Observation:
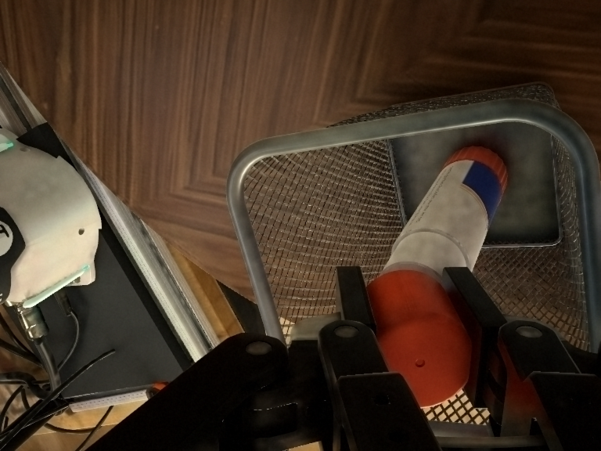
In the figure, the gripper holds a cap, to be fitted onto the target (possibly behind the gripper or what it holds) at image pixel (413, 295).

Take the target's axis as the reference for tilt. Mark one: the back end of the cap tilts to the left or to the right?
right
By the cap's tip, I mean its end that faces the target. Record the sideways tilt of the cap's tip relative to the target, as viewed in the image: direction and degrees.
Left, 20.2°
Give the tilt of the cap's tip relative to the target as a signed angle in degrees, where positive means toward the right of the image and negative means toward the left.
-20.2°
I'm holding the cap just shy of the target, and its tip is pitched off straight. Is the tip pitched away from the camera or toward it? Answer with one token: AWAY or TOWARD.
AWAY
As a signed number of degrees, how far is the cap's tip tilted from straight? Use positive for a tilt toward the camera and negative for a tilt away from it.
-17.4°
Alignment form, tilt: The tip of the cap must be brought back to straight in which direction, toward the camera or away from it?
The tip must be brought back 17.4° toward the camera.
